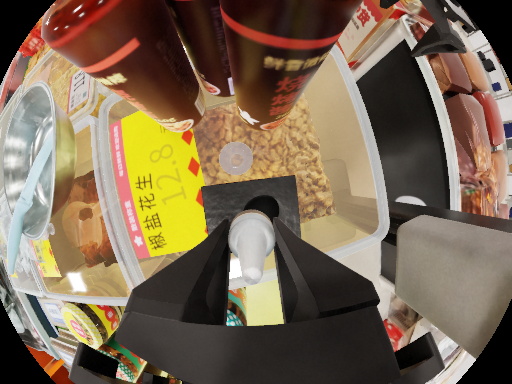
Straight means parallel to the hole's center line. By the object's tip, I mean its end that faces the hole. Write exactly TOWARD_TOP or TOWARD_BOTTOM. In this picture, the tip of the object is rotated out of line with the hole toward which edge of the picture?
TOWARD_TOP
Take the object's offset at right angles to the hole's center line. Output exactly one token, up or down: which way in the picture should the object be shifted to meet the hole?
up
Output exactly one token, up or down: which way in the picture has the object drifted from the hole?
down
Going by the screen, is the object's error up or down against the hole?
The error is down on the screen.
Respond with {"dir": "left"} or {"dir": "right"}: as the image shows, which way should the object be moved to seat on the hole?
{"dir": "right"}
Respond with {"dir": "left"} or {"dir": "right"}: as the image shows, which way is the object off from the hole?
{"dir": "left"}
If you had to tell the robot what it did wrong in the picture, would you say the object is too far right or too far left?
I'd say it's too far left.
